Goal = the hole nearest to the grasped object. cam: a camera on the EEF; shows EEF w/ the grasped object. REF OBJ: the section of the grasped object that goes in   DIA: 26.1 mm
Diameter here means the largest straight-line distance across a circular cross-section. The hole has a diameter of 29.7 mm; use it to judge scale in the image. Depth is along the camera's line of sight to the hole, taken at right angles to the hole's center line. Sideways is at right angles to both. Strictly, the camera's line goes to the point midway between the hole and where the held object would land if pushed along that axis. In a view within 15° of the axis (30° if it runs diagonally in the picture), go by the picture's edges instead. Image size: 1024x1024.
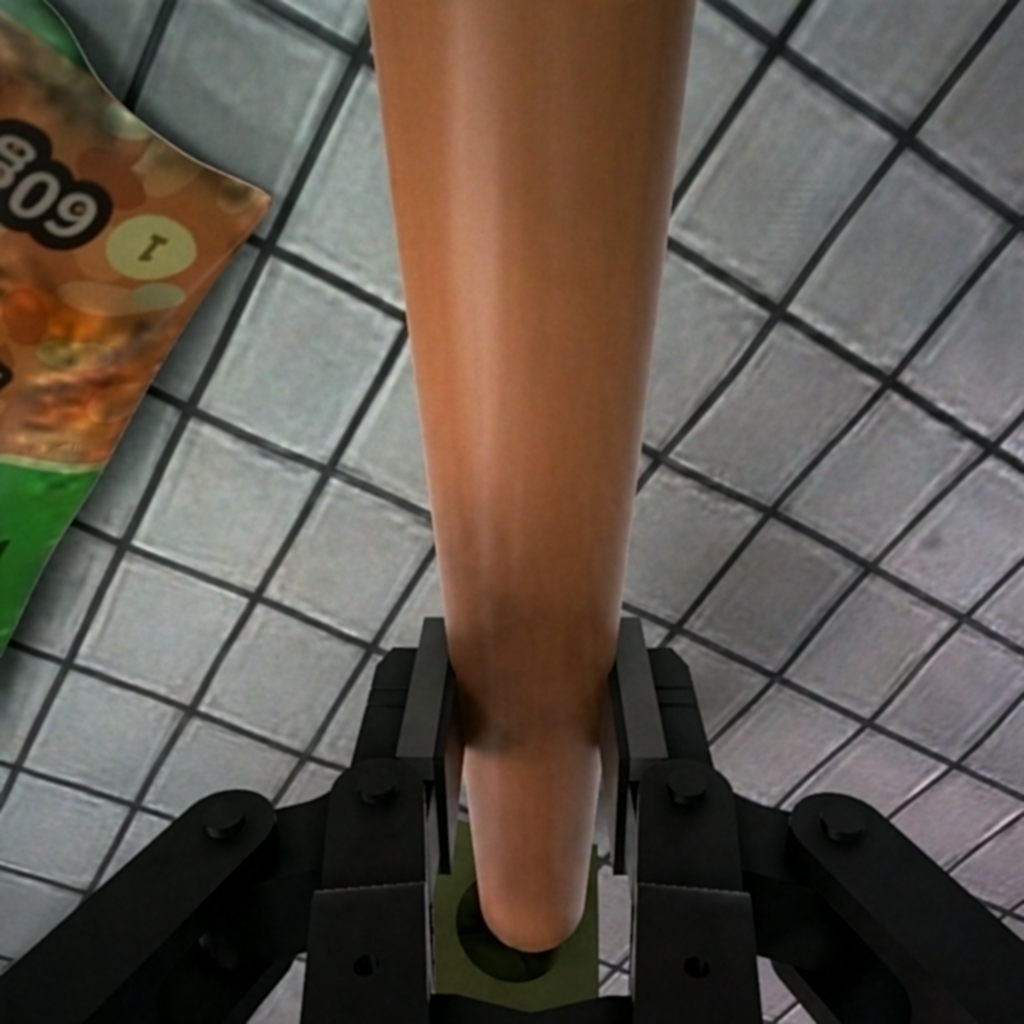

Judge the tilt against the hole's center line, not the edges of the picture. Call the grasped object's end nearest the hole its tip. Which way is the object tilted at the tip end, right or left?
Right
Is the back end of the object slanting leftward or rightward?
It slants leftward.
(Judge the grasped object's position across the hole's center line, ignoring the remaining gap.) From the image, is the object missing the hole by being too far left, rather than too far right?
No
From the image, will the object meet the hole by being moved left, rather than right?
Yes
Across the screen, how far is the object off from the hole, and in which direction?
1.6 mm to the right
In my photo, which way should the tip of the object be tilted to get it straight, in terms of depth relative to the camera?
Toward the camera
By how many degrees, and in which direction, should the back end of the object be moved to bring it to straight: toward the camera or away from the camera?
14°, away from the camera
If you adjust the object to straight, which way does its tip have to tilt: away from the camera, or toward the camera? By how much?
Toward the camera, 14 degrees
